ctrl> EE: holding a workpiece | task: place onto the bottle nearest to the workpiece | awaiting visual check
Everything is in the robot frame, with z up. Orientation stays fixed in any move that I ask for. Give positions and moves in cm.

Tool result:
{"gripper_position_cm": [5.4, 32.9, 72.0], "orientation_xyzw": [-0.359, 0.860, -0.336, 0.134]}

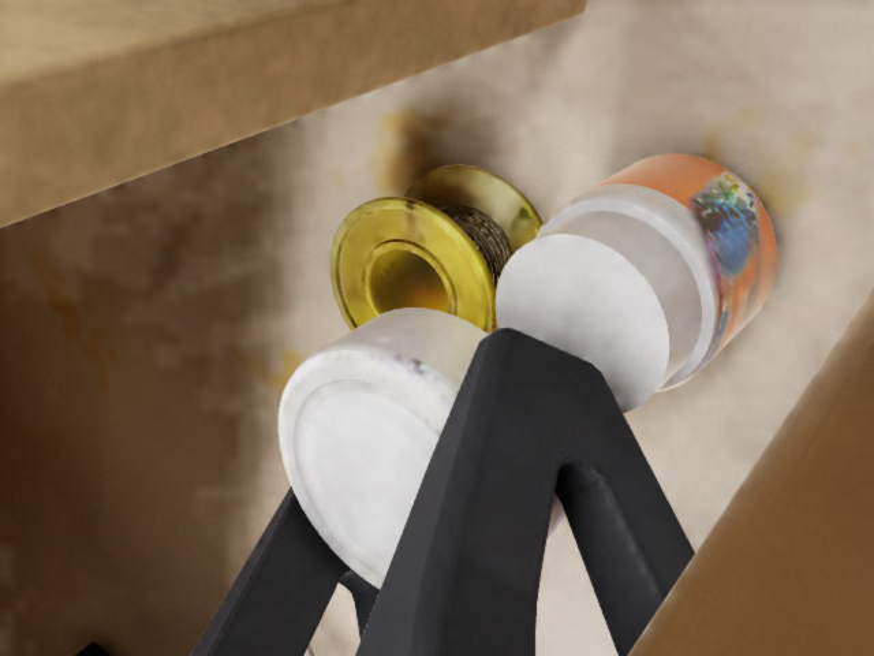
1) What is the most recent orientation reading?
[-0.359, 0.860, -0.336, 0.134]
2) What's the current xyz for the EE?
[5.4, 32.9, 72.0]
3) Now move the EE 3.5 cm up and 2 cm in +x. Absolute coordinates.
[7.4, 32.9, 75.5]
